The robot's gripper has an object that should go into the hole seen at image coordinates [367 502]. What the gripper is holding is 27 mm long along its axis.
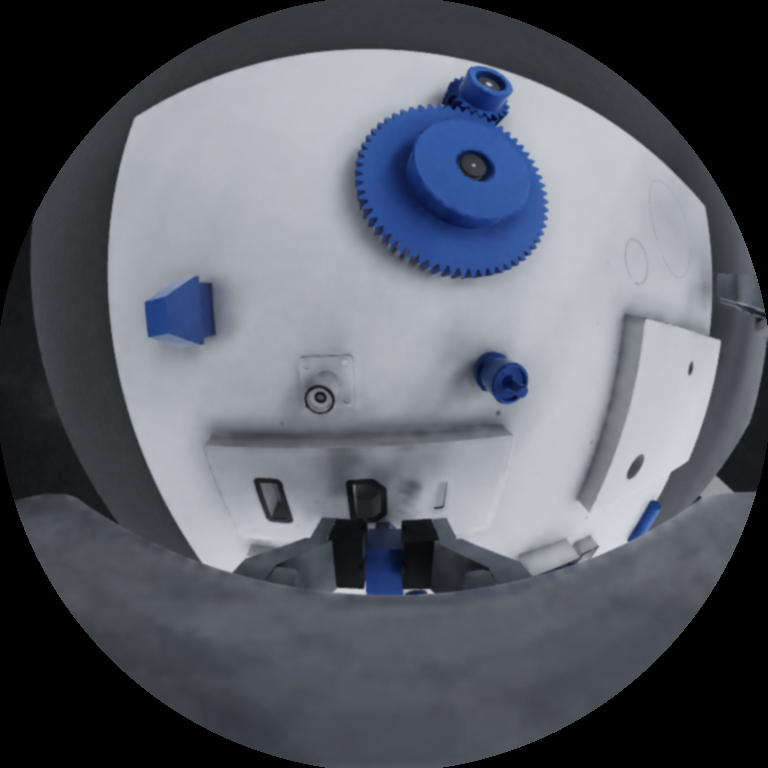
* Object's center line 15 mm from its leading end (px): (385, 559)
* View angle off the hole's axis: 43 degrees
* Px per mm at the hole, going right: 2.7
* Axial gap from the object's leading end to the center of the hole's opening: 4 mm
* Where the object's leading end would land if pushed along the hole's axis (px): (385, 533)
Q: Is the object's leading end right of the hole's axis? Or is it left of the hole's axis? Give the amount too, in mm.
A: 6 mm right
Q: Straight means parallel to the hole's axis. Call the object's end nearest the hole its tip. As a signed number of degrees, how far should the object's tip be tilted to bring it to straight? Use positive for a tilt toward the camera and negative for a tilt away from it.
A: +25°
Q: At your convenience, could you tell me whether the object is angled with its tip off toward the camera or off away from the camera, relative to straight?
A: Away
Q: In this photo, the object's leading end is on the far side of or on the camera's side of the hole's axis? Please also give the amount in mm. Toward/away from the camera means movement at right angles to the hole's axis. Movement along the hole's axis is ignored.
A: 19 mm to the far side
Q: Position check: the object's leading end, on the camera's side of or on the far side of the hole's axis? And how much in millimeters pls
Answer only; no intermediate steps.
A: 19 mm to the far side
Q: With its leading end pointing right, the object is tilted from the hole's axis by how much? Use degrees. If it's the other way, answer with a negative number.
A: 4
